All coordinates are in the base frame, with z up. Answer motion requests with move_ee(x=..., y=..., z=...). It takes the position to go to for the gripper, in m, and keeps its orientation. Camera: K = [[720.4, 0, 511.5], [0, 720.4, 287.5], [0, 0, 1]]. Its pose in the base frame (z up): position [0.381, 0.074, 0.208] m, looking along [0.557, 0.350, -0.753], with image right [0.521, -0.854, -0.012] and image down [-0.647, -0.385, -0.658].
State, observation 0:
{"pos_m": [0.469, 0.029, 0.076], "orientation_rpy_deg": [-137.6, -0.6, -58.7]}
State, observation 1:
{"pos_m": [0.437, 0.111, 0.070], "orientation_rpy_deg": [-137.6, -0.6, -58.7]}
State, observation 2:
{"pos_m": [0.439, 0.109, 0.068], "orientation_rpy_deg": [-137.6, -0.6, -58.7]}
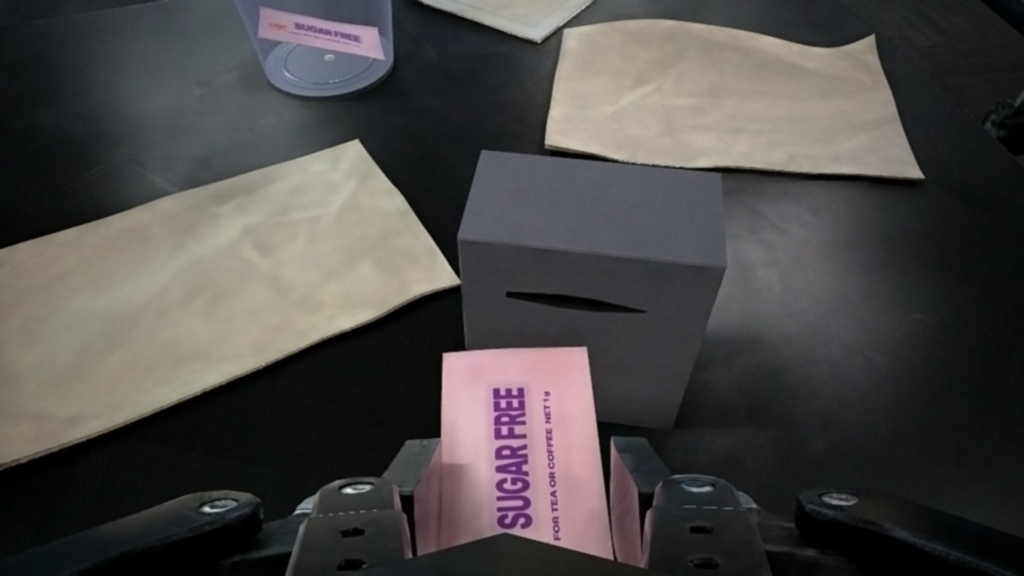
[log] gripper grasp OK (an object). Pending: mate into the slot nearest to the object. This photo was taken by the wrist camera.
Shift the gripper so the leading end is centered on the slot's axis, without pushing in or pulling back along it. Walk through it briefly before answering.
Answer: Now at [0.439, 0.109, 0.068]
Move by [0.005, -0.012, -0.008]
x: 0.439 + 0.005 = 0.444
y: 0.109 - 0.012 = 0.097
z: 0.068 - 0.008 = 0.060
=> move_ee(x=0.444, y=0.097, z=0.060)
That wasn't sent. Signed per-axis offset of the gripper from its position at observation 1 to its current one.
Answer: [0.002, -0.002, -0.002]
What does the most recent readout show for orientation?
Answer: [-137.6, -0.6, -58.7]
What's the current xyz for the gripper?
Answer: [0.439, 0.109, 0.068]
